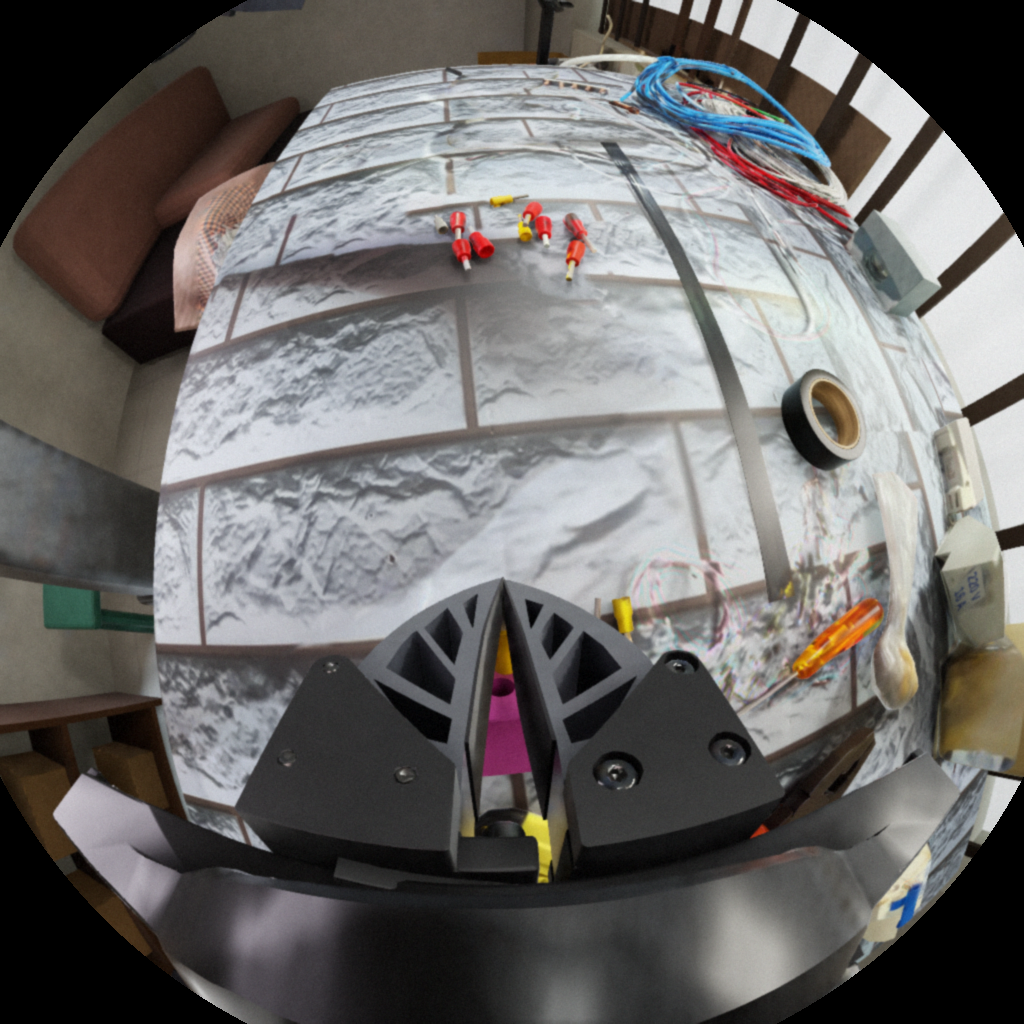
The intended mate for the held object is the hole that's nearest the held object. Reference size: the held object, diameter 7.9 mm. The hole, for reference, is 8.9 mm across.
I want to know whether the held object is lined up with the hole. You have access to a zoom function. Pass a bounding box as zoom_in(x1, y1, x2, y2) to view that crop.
zoom_in(440, 600, 570, 730)
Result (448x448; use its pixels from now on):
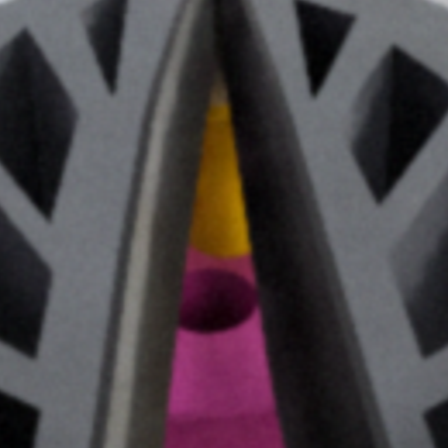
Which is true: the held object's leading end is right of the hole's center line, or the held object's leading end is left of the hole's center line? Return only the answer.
Right
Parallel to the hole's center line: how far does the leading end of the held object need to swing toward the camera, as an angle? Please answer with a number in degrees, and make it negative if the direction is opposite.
0
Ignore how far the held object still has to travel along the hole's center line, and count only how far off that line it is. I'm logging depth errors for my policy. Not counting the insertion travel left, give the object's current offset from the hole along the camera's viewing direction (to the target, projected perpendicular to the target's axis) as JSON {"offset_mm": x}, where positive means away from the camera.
{"offset_mm": 8.9}
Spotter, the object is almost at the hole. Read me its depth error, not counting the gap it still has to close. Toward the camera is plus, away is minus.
-8.9 mm
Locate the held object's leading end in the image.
(226, 232)
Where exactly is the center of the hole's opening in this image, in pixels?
(208, 300)
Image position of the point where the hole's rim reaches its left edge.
(158, 302)
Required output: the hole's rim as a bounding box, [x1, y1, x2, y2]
[159, 268, 258, 333]
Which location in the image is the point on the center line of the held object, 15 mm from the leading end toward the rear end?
(219, 105)
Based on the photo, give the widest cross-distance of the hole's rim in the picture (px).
99
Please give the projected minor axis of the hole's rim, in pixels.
64
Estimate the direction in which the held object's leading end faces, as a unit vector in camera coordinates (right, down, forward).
[0.04, 0.96, 0.29]
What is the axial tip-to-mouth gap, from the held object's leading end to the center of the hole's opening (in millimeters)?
0.8
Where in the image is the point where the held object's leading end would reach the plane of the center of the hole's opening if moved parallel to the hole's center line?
(226, 238)
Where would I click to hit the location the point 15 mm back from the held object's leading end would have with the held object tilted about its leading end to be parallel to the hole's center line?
(220, 105)
